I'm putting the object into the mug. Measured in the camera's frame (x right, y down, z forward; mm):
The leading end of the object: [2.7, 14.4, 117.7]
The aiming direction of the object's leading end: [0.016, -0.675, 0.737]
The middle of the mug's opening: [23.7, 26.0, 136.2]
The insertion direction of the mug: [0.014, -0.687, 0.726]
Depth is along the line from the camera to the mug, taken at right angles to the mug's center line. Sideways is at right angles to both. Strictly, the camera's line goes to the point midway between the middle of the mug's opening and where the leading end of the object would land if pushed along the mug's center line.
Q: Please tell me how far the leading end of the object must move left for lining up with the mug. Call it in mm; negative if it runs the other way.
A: -18.3
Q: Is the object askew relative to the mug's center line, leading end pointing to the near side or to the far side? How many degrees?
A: Far side, 1°
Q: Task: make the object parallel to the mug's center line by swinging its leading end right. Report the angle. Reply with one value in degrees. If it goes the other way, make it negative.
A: 0
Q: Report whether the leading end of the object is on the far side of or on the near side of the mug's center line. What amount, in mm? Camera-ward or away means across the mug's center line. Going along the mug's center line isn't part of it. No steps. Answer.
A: Near side, 23.4 mm
